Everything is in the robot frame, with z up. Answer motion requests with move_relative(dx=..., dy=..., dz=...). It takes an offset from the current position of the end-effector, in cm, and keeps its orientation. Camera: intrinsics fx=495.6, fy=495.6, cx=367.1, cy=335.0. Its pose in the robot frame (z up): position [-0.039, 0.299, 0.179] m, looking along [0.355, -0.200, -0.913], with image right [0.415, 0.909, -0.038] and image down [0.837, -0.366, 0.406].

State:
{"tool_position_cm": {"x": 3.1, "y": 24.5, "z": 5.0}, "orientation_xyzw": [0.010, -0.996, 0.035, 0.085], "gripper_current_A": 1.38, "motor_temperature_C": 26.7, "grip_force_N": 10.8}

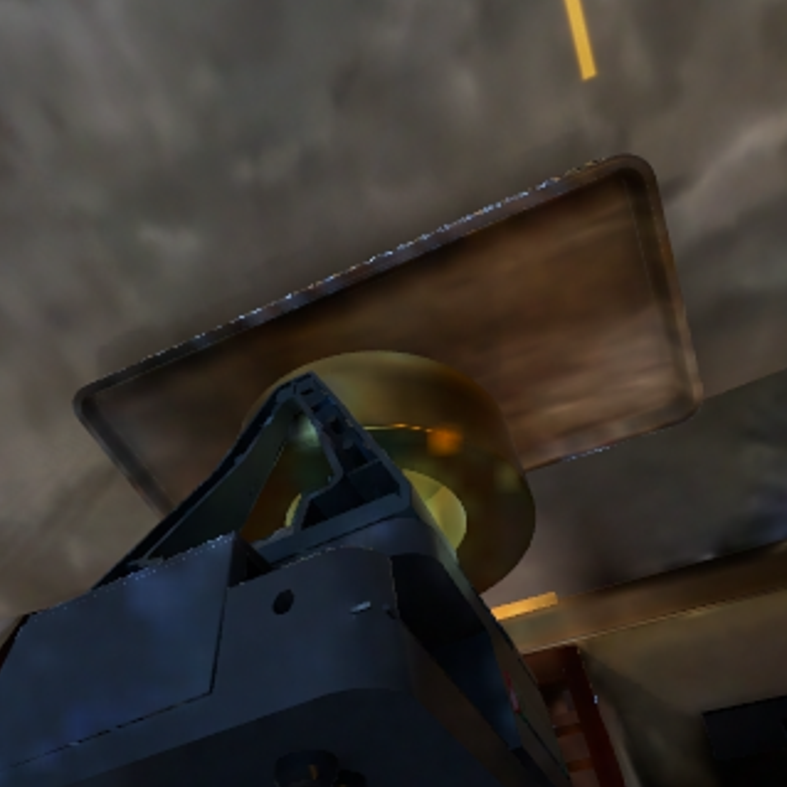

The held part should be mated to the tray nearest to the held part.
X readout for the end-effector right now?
3.1 cm
